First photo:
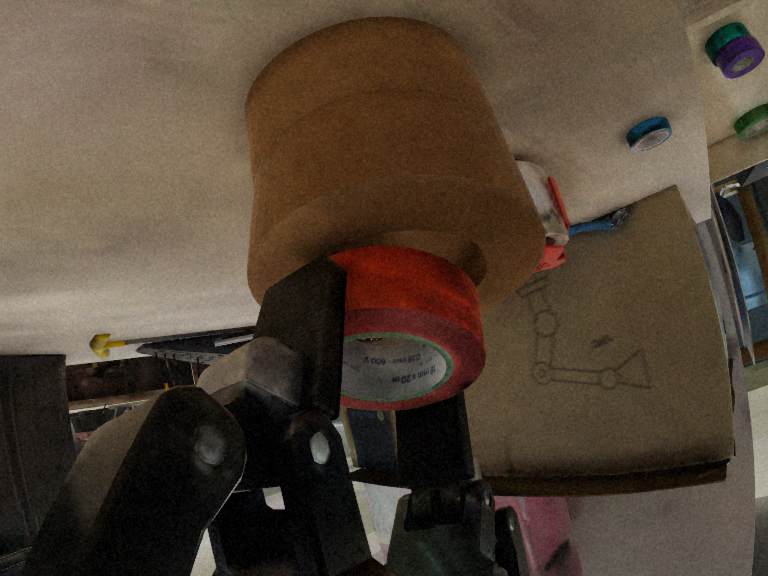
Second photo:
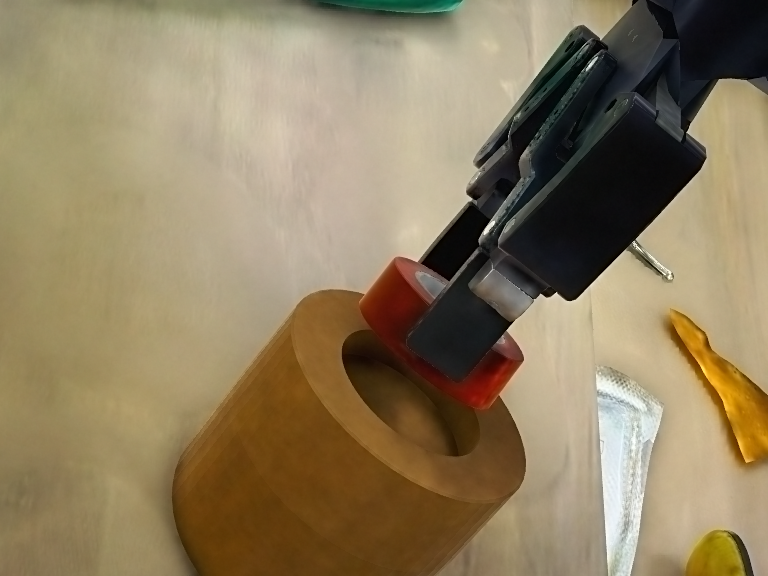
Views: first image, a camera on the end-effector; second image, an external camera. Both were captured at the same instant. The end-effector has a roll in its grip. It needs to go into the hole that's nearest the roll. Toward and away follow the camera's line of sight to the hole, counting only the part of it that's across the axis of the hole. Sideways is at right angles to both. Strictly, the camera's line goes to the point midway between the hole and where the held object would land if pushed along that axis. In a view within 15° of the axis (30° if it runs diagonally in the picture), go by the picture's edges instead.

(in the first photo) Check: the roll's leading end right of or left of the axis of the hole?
Left
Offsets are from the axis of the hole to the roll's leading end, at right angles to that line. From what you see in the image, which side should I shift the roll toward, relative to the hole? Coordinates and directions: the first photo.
The right
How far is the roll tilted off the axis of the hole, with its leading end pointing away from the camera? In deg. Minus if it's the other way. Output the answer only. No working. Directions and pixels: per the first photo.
14
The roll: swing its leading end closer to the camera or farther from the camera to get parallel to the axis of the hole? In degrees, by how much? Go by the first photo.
14° closer
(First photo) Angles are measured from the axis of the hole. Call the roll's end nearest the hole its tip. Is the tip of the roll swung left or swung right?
It's swung right.
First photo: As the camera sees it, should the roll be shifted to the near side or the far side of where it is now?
the far side
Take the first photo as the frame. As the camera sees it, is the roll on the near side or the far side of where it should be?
the near side
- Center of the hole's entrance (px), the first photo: (400, 283)
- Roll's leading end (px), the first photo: (385, 312)
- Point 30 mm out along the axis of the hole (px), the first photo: (416, 379)
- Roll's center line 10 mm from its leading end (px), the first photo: (385, 342)
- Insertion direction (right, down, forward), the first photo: [-0.12, -0.87, 0.47]
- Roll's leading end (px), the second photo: (423, 354)
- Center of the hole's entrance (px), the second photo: (412, 391)
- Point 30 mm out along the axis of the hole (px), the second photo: (468, 325)
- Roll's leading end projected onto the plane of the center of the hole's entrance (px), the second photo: (404, 376)
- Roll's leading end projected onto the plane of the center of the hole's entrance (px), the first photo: (380, 281)
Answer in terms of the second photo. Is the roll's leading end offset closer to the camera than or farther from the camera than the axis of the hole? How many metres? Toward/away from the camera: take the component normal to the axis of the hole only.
0.004 m farther
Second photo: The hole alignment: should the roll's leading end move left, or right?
Right
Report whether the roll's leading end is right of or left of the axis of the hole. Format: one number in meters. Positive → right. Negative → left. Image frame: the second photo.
-0.005
